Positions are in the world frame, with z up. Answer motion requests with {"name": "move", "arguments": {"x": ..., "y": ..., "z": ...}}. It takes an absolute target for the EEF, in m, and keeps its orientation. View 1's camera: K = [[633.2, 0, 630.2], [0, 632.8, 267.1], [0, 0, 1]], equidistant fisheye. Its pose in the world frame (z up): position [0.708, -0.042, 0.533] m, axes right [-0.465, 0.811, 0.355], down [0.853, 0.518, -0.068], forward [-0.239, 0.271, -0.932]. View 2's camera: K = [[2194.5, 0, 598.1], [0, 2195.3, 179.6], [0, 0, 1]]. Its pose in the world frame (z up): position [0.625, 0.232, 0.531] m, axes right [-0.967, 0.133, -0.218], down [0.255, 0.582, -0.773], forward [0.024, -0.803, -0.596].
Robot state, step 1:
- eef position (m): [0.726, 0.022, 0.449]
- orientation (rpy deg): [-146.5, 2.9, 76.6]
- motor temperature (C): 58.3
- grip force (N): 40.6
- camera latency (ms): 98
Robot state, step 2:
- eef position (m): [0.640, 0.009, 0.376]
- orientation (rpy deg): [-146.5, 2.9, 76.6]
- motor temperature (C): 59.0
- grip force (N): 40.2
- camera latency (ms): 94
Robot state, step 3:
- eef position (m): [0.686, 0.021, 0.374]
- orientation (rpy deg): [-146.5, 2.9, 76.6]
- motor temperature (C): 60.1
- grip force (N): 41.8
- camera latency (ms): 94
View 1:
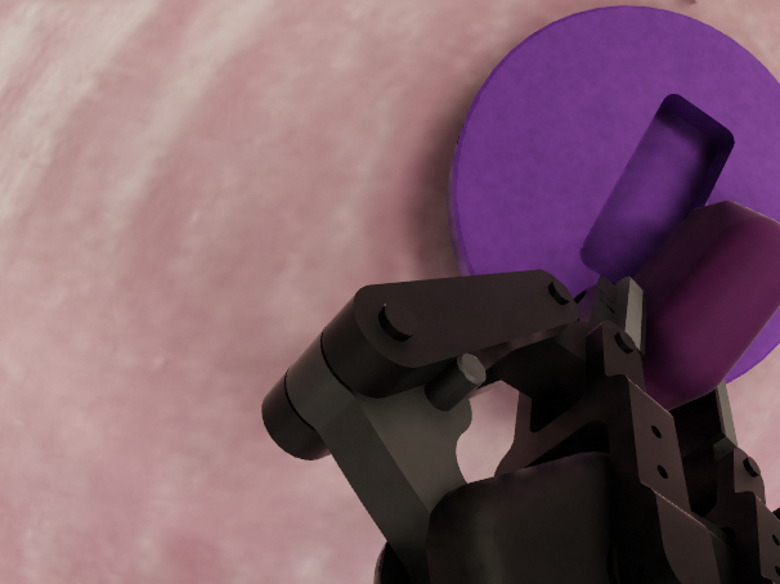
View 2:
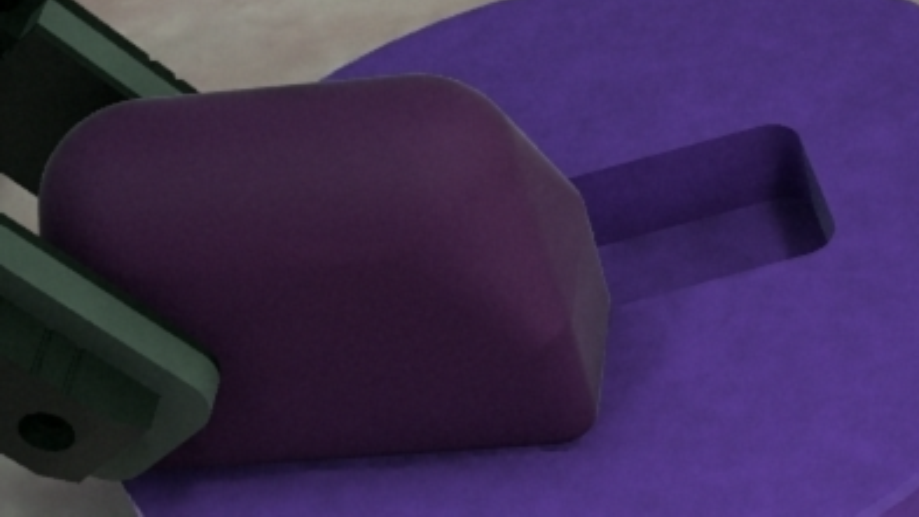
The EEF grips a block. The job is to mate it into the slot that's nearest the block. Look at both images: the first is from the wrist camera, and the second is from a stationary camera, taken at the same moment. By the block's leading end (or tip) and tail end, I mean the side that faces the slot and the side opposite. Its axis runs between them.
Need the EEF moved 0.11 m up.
{"name": "move", "arguments": {"x": 0.686, "y": 0.021, "z": 0.484}}
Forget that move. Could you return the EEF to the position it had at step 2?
{"name": "move", "arguments": {"x": 0.640, "y": 0.009, "z": 0.376}}
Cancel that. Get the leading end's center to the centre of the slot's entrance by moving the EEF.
{"name": "move", "arguments": {"x": 0.656, "y": 0.004, "z": 0.372}}
